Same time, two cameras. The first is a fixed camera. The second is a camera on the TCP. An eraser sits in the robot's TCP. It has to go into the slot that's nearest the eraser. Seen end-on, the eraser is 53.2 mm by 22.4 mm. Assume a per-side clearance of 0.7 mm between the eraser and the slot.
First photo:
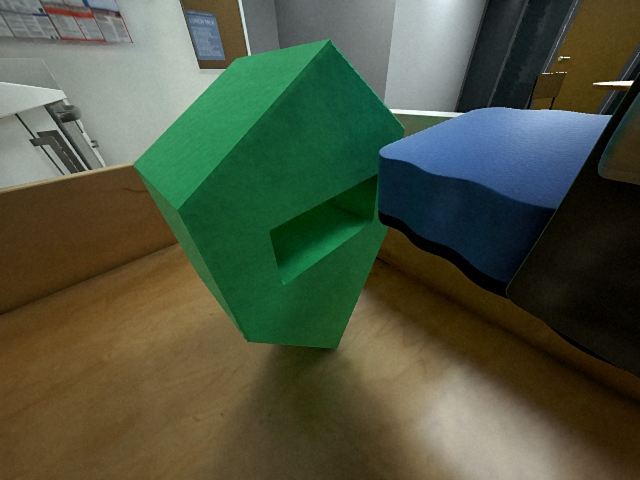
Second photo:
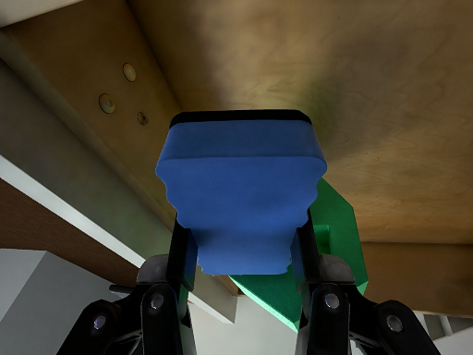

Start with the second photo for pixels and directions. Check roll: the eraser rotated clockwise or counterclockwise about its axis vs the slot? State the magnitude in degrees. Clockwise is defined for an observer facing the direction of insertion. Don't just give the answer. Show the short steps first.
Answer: Across its leading end, its midline runs from [210, 257] to [278, 257]
Matched to the slot, that would run from [210, 253] to [279, 261]
So it's rolled about 6° counterclockwise
Answer: 6° counterclockwise
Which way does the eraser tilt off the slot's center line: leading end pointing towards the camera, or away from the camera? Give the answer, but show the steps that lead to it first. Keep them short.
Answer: If it were straight, the eraser would be seen about 26° from end-on
It's seen about 20° from end-on
Its rear end leans 26 - 20 = 6° towards the camera, so its leading end points away from the camera
Answer: Away
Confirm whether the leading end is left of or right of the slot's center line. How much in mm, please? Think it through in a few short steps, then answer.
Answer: Leading end at [244, 257], slot at [291, 240]
Gap along the axis ≈ 16.7 mm
Pushed straight in, it lands at [250, 266]
Its miss has a component of 47.9 px left
Scale that way ≈ 1.4 px/mm
Offset = 47.9 / 1.4 = 34.2 mm
Answer: 34.2 mm left
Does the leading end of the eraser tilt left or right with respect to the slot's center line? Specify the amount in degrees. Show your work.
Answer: Leading end at [244, 257]
50 mm back along its center line: [243, 220]
If it were straight, that would be at [219, 219]
The difference has a component of 22.0 px right
At about 2.0 px/mm, that's 22.0 / 2.0 = 11.0 mm
Its rear end leans asin(11.0 / 50) = 13° that way, so its leading end points left
Answer: 13° left
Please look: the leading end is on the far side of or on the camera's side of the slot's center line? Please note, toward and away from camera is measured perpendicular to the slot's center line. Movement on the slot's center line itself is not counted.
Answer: Camera's side
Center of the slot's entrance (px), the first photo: [335, 224]
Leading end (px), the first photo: [424, 160]
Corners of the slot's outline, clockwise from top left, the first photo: [268, 230], [378, 172], [373, 221], [282, 286]
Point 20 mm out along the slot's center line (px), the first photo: [380, 246]
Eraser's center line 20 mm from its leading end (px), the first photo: [484, 177]
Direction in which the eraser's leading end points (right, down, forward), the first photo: [-0.51, -0.50, 0.70]
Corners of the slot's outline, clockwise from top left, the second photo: [255, 226], [329, 224], [334, 257], [253, 256]
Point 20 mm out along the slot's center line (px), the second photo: [287, 227]
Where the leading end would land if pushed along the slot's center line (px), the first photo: [382, 153]
